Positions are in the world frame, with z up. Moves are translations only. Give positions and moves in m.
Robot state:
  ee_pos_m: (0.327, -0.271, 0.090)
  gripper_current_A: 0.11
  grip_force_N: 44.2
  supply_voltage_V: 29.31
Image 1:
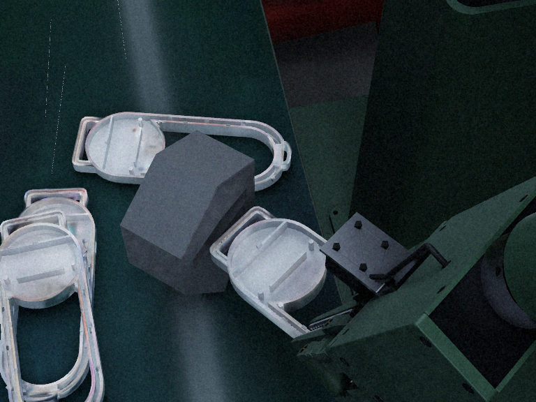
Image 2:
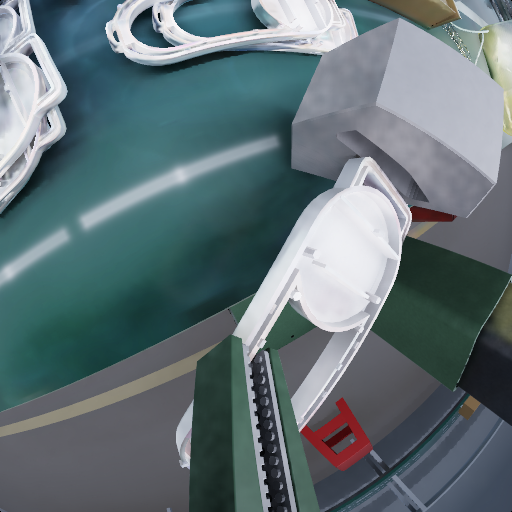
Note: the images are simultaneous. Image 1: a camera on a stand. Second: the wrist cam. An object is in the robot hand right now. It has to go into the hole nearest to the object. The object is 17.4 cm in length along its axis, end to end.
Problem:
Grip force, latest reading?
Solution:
44.2 N
